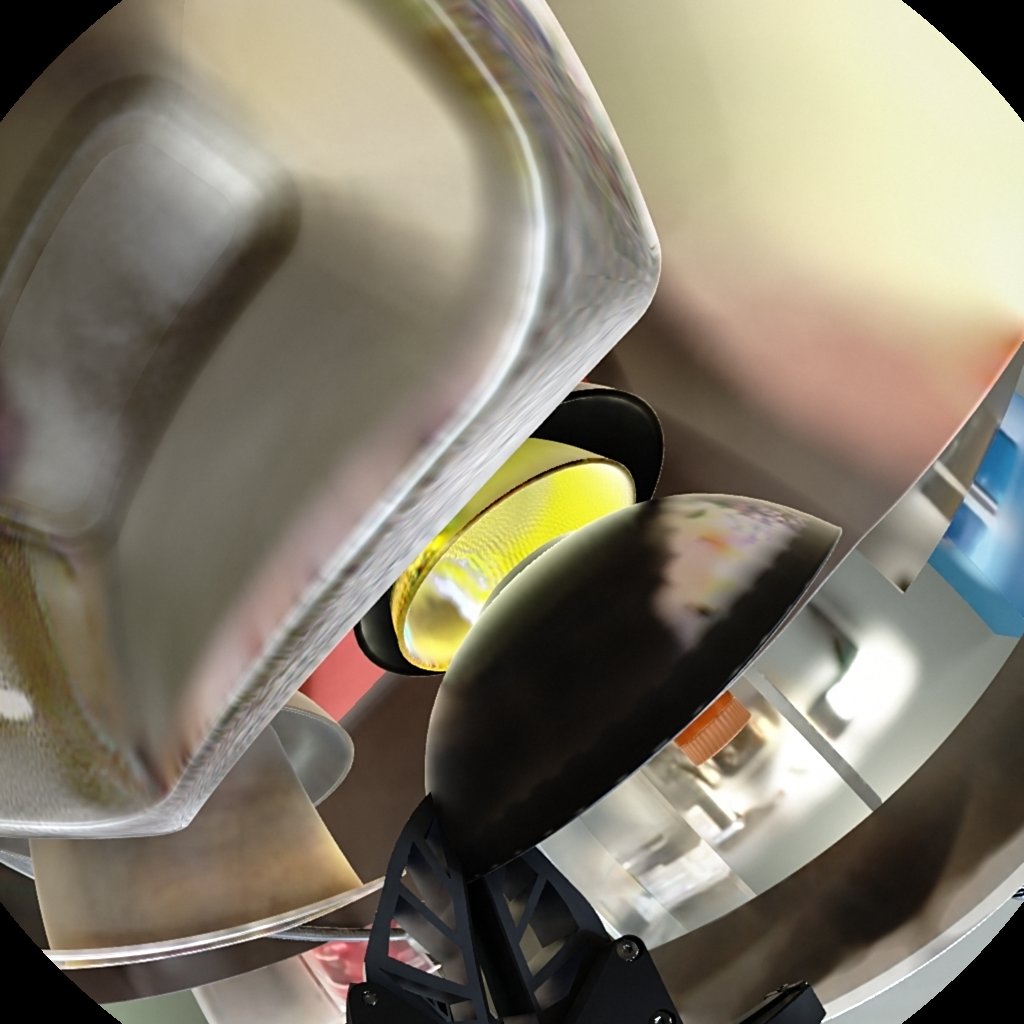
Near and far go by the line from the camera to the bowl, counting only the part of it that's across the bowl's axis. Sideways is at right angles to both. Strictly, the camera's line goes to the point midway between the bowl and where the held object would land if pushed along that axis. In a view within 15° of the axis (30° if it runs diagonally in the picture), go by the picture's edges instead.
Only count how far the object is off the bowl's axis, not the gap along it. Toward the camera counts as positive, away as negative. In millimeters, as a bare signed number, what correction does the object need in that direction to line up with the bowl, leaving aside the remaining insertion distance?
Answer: 5.6
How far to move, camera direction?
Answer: 5.6 mm toward the camera.
